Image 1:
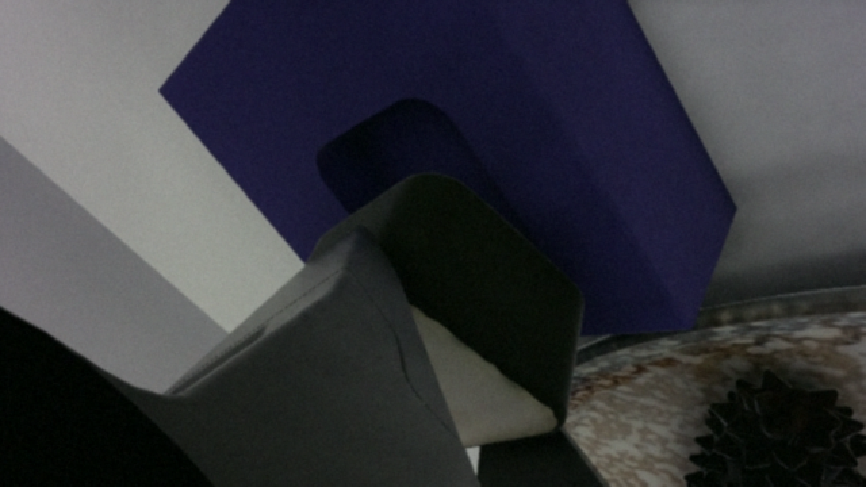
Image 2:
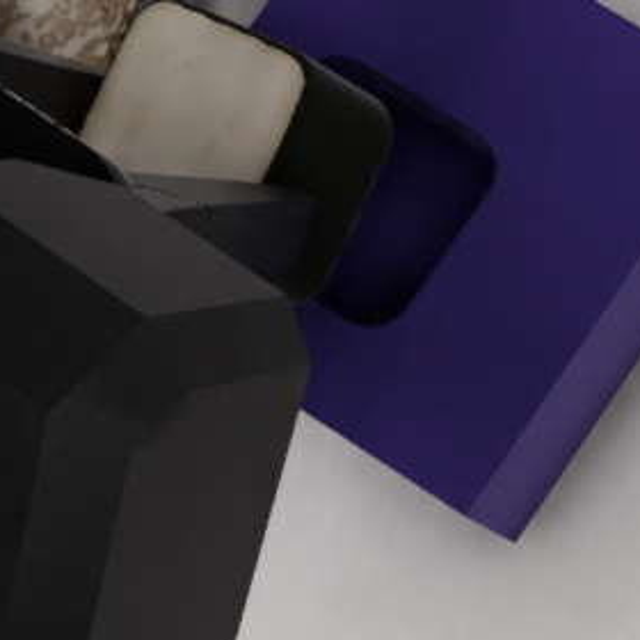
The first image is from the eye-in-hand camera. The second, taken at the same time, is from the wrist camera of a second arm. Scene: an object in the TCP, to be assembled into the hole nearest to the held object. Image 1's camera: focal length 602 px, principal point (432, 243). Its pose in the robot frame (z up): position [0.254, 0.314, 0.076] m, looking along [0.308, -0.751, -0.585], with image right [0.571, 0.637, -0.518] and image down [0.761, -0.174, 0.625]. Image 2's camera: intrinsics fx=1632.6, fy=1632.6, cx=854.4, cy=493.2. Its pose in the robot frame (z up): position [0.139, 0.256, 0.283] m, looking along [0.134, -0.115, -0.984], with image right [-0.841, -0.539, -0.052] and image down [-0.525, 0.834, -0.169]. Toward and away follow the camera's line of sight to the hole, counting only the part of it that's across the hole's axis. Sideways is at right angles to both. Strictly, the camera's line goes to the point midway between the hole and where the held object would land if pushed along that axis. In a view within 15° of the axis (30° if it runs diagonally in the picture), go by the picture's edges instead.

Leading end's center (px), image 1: (446, 272)
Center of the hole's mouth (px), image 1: (423, 214)
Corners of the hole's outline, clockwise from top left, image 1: (303, 156), (427, 82), (563, 281), (420, 304)
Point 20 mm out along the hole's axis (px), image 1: (363, 281)
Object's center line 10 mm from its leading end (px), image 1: (431, 316)
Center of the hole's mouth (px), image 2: (353, 188)
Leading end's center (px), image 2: (275, 176)
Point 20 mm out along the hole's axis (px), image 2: (312, 147)
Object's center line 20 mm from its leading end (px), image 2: (197, 138)
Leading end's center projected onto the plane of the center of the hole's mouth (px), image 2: (294, 194)
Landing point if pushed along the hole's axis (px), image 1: (470, 241)
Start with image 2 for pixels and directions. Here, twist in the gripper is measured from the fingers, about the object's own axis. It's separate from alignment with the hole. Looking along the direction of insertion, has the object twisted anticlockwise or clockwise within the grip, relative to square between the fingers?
anticlockwise
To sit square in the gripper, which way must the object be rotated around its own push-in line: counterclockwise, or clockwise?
It must be rotated clockwise, by 6 degrees.
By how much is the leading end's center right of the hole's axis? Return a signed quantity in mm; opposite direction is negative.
-11
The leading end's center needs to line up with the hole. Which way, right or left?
Right
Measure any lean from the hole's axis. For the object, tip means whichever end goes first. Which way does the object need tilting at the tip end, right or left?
Left
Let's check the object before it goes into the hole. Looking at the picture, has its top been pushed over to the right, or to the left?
Left
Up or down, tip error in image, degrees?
Up 2°
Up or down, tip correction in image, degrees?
Down 2°
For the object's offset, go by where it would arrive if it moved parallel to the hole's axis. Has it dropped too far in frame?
Yes
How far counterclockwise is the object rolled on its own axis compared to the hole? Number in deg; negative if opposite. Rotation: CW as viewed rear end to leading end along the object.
5
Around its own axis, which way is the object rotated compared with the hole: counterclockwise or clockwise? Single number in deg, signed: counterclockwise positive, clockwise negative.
5
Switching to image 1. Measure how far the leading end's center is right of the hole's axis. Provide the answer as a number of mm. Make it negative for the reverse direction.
11
